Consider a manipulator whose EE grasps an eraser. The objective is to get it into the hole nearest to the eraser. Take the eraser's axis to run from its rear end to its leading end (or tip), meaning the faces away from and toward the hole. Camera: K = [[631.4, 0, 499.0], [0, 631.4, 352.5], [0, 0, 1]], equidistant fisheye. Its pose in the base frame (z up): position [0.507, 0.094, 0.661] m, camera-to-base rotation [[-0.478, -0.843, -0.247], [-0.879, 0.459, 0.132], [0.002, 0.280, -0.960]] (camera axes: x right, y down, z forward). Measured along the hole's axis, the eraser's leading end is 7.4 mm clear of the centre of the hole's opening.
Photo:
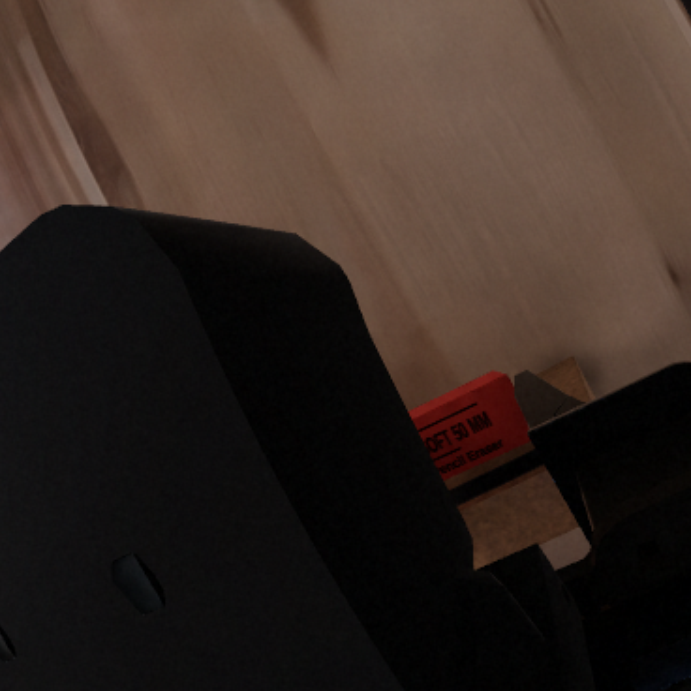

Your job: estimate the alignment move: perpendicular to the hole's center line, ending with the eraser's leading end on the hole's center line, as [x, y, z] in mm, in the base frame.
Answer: [0.0, 0.3, -0.1]
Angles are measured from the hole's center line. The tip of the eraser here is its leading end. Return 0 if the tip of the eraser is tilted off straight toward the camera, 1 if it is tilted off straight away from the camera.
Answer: 1
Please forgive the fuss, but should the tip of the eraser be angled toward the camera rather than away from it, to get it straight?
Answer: Yes
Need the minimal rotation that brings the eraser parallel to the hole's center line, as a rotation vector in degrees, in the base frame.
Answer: [0, 5, 2]
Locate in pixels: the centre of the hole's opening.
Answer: (479, 485)
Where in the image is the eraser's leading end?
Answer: (467, 463)
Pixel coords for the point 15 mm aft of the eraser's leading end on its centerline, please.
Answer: (440, 420)
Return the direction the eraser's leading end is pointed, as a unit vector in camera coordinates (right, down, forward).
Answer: [0.45, 0.83, 0.33]
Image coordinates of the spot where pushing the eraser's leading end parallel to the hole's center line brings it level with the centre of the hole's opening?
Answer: (480, 485)
